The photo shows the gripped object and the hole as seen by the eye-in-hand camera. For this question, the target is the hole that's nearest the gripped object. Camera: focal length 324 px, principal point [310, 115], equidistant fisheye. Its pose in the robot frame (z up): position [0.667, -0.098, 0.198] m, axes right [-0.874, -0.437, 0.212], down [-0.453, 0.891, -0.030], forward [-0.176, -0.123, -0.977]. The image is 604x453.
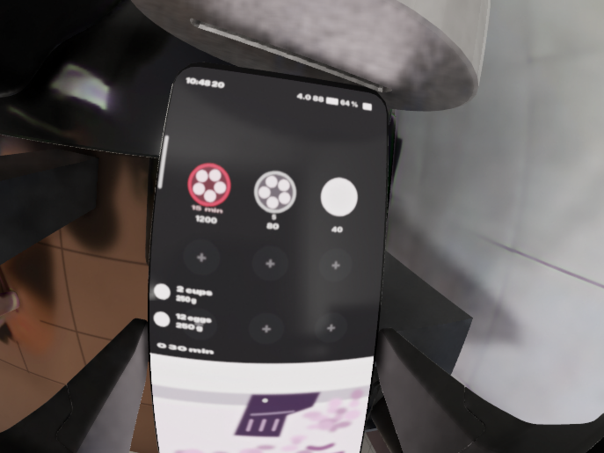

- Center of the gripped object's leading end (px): [286, 76]
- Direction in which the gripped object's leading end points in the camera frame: [0.06, -0.95, 0.29]
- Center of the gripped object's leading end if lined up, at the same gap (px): [286, 76]
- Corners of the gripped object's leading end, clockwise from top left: [190, 57], [379, 86], [369, 94], [192, 67]
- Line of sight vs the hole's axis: 76 degrees
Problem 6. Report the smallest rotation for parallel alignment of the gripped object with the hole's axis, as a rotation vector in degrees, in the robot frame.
[-14, -2, -10]
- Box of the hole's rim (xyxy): [191, 18, 390, 91]
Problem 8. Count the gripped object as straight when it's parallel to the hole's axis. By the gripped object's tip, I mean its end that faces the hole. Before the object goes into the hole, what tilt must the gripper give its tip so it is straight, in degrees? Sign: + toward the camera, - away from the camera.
+13°
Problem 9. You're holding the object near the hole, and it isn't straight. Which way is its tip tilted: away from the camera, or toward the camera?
away
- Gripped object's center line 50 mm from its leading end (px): [272, 230]
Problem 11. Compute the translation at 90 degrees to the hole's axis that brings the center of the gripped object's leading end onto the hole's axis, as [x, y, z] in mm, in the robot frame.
[0.1, 0.0, 0.1]
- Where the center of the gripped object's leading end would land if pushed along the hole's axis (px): [292, 56]
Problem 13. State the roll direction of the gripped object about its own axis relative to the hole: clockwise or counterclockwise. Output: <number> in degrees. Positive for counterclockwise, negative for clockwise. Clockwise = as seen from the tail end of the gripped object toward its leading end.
1
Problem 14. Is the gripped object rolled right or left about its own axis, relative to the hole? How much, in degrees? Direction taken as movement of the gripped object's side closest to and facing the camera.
Left, 1 degree
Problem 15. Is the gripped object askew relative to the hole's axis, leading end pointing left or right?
Left
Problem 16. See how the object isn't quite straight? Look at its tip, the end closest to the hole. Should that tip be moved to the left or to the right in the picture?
Right
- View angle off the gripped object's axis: 66 degrees
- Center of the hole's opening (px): [292, 56]
